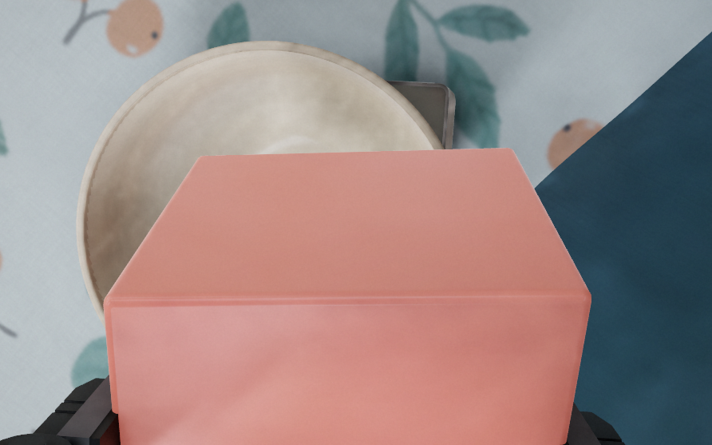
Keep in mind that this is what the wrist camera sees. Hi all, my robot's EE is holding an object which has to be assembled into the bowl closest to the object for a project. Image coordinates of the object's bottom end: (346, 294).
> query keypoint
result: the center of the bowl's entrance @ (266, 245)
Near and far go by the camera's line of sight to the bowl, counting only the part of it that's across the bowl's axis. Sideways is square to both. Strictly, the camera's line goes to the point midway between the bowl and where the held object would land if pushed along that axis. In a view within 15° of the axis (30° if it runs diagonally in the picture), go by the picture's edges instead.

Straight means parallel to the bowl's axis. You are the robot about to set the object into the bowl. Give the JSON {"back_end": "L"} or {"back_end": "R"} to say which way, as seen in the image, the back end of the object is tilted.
{"back_end": "R"}

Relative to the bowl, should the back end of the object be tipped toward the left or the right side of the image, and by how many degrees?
Toward the left side, 7 degrees

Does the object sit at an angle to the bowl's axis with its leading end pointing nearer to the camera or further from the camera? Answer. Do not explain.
nearer

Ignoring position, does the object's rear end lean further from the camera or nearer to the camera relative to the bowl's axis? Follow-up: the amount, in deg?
further, 8 degrees

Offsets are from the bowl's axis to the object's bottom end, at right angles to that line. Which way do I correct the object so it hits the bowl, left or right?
left

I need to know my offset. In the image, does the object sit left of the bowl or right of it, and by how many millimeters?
Right of it, 24.7 mm

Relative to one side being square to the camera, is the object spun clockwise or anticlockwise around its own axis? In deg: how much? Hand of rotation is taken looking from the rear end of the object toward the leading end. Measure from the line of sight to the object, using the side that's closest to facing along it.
anticlockwise, 1 degree
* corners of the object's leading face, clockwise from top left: (196, 133), (514, 148), (477, 436), (205, 417)
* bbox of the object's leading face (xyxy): [196, 133, 514, 436]
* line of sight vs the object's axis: 29 degrees
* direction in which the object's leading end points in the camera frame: [0.07, -0.36, 0.93]
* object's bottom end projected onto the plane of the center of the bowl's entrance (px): (356, 252)
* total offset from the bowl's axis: 26.5 mm
